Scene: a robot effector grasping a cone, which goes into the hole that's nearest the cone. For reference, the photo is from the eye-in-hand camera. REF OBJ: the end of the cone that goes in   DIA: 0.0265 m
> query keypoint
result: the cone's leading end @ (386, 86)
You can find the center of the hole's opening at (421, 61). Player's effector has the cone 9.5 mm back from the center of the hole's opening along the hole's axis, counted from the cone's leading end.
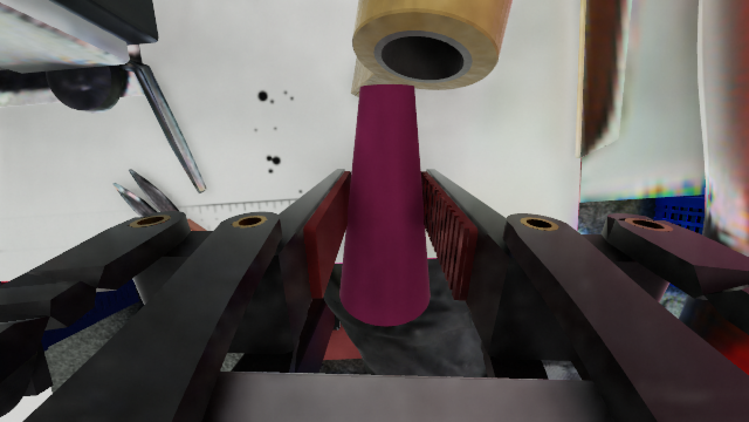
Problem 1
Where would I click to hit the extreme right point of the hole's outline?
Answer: (461, 68)
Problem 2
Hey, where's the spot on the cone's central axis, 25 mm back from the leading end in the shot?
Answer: (386, 151)
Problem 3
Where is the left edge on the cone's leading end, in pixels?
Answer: (359, 87)
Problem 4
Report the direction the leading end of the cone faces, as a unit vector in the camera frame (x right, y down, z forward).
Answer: [-0.01, -0.92, -0.39]
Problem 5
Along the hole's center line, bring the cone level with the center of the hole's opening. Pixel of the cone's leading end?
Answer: (391, 61)
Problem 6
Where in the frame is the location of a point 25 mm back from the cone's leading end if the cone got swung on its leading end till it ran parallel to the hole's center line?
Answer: (375, 150)
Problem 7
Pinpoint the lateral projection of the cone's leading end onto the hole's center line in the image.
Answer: (416, 88)
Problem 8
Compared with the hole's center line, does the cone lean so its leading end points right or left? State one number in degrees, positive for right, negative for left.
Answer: -10
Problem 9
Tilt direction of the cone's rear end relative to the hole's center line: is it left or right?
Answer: Right
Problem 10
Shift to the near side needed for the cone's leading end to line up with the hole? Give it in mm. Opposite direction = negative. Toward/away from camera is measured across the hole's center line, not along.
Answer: 4
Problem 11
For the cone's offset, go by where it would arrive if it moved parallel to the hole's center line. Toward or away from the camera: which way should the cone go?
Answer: Toward the camera
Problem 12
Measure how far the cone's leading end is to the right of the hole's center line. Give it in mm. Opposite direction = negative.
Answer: -11
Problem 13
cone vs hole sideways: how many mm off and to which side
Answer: 11 mm, left
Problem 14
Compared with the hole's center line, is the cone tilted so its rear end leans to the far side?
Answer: Yes
